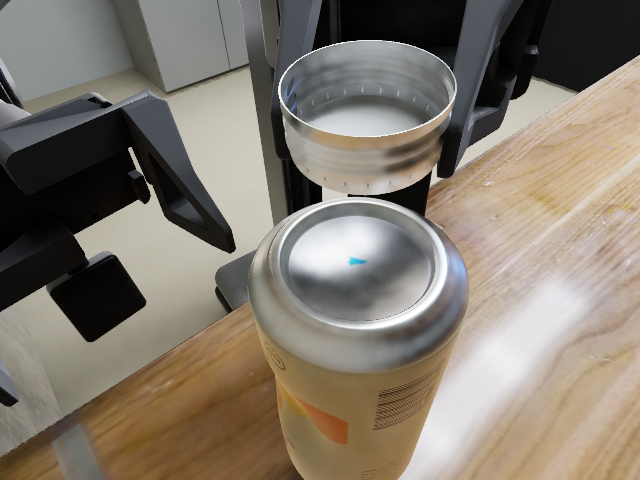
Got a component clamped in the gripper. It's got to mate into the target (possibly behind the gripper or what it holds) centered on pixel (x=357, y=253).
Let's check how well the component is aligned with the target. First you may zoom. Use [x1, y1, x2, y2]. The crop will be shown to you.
[220, 10, 580, 370]
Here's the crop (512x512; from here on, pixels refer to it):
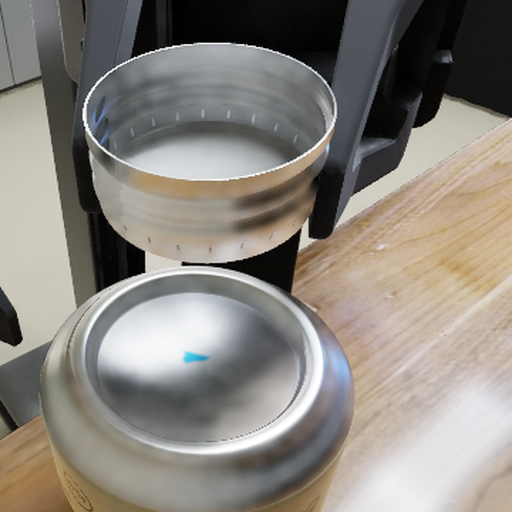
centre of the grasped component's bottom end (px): [205, 191]
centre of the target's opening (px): [196, 346]
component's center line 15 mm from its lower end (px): [207, 114]
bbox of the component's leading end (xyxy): [99, 131, 314, 267]
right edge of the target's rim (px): [308, 352]
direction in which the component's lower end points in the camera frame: [0.06, 0.63, 0.77]
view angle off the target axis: 42°
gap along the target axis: 31.4 mm
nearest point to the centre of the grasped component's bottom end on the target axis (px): [202, 220]
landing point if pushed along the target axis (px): [199, 317]
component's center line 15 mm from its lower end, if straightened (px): [209, 110]

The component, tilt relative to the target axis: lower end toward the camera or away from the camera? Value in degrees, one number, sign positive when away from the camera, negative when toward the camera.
4

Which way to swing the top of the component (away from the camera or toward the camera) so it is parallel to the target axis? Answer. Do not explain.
away

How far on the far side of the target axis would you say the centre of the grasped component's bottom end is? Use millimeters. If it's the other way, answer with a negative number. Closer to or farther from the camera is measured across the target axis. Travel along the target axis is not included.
8.4

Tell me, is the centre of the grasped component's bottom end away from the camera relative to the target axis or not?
yes

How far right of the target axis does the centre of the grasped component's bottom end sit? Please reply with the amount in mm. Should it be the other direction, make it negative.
0.3
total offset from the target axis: 8.4 mm
